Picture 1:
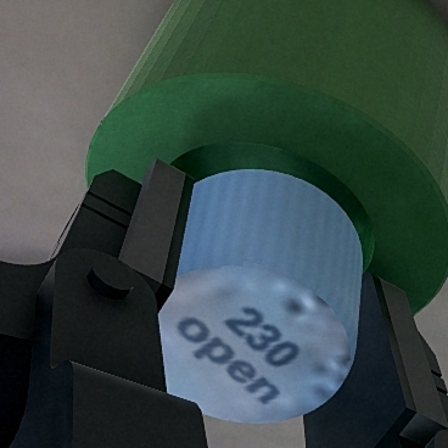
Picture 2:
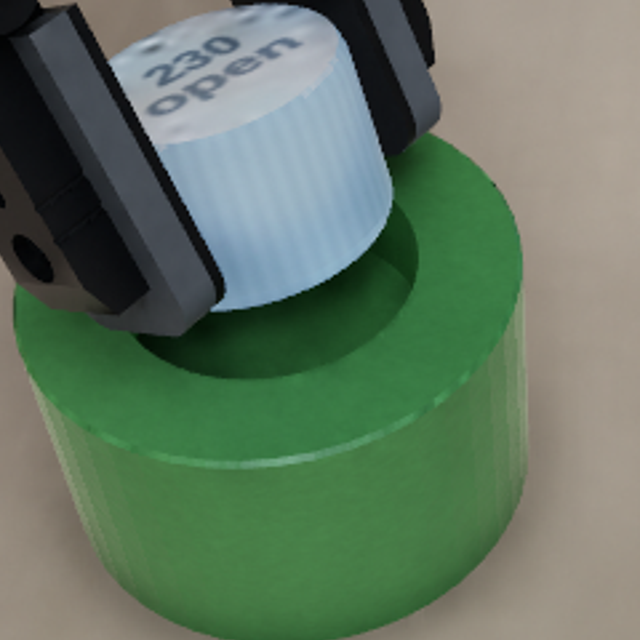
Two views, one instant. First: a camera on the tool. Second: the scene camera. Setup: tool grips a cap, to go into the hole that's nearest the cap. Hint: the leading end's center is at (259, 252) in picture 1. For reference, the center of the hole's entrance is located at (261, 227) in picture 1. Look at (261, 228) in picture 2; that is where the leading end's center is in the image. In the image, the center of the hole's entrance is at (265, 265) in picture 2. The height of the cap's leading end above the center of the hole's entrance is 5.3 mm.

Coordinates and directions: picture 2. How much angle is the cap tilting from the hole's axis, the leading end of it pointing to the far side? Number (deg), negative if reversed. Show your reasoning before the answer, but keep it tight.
If it were straight, the cap would be seen about 48° from end-on
It's seen about 59° from end-on
Its tail end leans 59 - 48 = 11° to the far side, so its leading end points to the near side
Answer: -11

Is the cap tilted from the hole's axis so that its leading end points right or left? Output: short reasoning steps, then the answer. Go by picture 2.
Leading end at (261, 228)
20 mm back along its center line: (212, 87)
If it were straight, that would be at (236, 100)
The difference has a component of 21.1 px left
At about 8.72 px/mm, that's 21.1 / 8.72 = 2.4 mm
Its tail end leans asin(2.4 / 20) = 7° that way, so its leading end points right
Answer: right

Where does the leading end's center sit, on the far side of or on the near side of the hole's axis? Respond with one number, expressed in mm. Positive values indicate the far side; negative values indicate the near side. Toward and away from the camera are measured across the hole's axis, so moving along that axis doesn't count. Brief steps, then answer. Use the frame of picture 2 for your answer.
Picture 2: leading end at (261, 228), hole at (265, 265)
Picture 1: leading end at (259, 252), hole at (261, 227)
Let g be the gap along the axis, d the offset away from picture 2's camera, and s the offset to the right in picture 2
s ≈ 0.3 mm
In picture 2 it looks 4.5 mm out along the axis: 0.73 g + 0.69 d = 4.5
In picture 1 it looks 3.9 mm out along the axis: 0.76 g - 0.35 d + 0.54 s = 3.9
Solving: g = 5.3 mm, d = 0.9 mm
Answer: 0.9
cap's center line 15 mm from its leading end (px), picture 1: (247, 314)
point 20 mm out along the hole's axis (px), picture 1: (228, 321)
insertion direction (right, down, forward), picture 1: [0.25, -0.66, 0.71]
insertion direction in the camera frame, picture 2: [0.09, 0.66, 0.74]
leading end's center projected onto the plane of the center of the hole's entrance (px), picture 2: (267, 259)
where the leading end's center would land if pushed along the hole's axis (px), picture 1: (267, 228)
